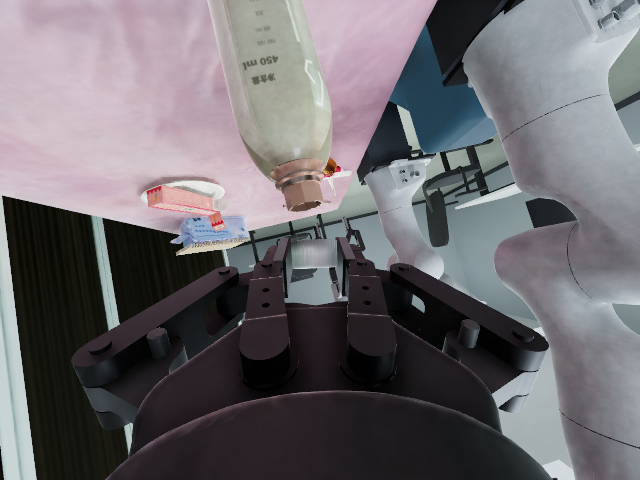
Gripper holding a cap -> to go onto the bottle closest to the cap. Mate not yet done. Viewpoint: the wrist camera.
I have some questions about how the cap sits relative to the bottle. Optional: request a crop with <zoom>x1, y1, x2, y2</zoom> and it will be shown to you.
<zoom>240, 180, 360, 300</zoom>
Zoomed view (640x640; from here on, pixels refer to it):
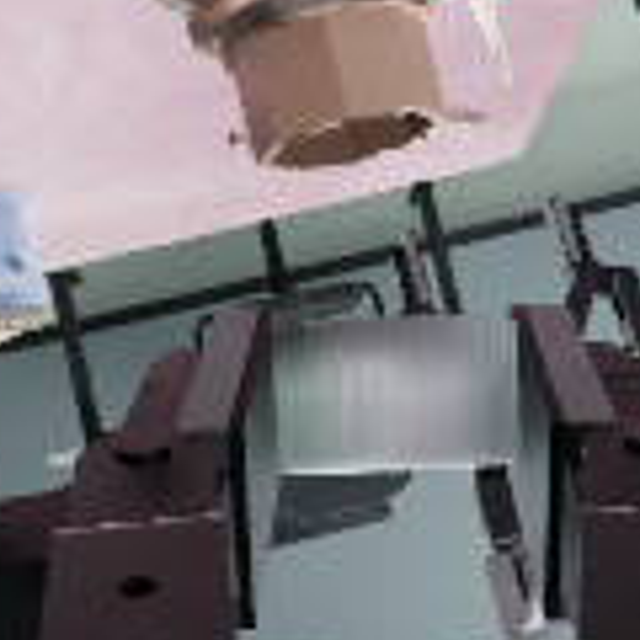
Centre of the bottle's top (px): (353, 142)
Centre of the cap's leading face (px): (395, 328)
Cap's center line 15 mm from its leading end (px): (400, 456)
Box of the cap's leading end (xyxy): [273, 314, 517, 339]
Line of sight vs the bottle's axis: 76°
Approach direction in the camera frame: [-0.24, -0.97, 0.09]
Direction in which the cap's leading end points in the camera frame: [-0.04, -0.99, 0.10]
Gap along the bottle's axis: 22.7 mm
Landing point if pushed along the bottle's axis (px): (349, 144)
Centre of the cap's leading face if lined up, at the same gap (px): (398, 327)
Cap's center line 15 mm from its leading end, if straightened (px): (426, 452)

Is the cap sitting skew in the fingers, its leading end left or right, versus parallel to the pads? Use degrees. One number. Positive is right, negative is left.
-1

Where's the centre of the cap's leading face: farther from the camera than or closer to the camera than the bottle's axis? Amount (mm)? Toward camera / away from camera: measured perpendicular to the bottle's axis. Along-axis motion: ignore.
Unclear from this view: probably between 8.0 mm closer and 3.0 mm farther. I'd look again from closer, or from another side.

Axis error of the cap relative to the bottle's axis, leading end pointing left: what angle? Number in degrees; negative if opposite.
-12

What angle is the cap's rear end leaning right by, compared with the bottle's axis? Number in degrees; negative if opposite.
-12
